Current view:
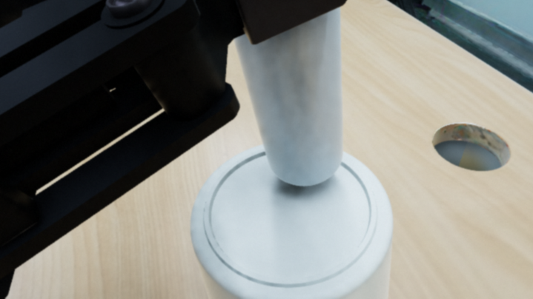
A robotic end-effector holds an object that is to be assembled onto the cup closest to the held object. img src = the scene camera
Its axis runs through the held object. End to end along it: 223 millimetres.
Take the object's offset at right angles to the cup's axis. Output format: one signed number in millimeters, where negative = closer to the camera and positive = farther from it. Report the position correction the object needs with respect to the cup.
-11.5
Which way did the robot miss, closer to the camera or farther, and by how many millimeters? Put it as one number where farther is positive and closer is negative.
+11.5 mm
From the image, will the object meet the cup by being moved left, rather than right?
Yes
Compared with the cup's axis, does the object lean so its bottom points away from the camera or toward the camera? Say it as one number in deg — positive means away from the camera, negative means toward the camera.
9
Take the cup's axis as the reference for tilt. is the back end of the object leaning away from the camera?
no
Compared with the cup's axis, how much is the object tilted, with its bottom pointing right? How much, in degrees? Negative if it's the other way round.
4
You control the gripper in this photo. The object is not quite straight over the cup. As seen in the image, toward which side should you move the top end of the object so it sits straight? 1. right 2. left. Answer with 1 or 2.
1
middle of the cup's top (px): [288, 205]
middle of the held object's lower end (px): [305, 156]
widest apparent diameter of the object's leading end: 74 px
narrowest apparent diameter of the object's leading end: 59 px
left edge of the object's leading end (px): [268, 159]
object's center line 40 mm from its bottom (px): [290, 61]
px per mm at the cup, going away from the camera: 2.5
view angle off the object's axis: 36 deg
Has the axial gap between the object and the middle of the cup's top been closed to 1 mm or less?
no
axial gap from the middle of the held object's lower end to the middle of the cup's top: 10.7 mm
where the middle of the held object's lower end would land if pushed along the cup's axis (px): [306, 178]
